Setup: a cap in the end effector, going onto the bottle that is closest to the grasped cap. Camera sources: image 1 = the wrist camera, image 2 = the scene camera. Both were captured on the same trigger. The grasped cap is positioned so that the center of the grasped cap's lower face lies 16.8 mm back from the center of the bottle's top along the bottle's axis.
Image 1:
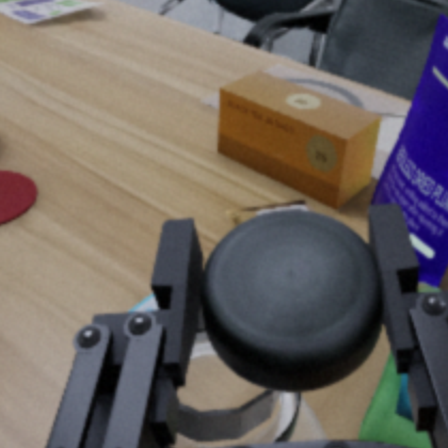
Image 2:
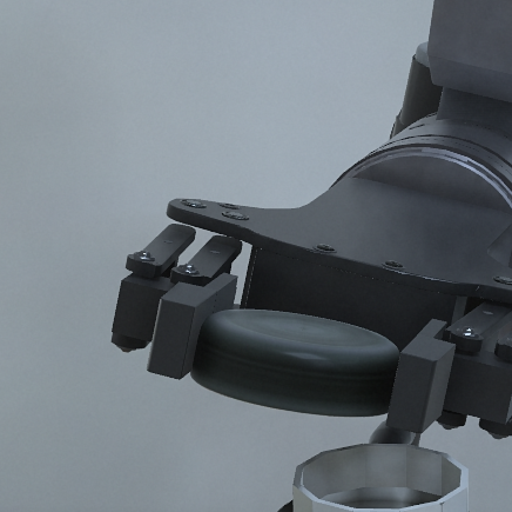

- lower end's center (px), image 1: (292, 306)
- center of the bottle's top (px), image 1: (213, 352)
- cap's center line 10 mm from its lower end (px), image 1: (291, 280)
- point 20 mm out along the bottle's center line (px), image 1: (216, 291)
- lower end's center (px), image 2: (292, 391)
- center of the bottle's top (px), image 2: (381, 476)
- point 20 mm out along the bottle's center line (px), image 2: (380, 383)
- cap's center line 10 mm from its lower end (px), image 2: (300, 342)
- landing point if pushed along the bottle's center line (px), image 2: (293, 469)
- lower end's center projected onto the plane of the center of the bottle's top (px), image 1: (286, 356)
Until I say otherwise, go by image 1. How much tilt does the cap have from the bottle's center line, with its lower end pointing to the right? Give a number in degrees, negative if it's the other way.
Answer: 7
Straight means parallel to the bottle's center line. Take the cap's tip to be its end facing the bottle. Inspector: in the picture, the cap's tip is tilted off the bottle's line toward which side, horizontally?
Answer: Right
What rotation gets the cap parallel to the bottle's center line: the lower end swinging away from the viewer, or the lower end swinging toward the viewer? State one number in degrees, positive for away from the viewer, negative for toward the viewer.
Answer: -13
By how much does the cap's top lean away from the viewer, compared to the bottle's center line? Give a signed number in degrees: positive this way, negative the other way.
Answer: -13
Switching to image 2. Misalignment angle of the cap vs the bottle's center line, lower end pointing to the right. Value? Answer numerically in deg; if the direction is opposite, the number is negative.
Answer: -10
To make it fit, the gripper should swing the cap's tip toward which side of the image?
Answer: Right
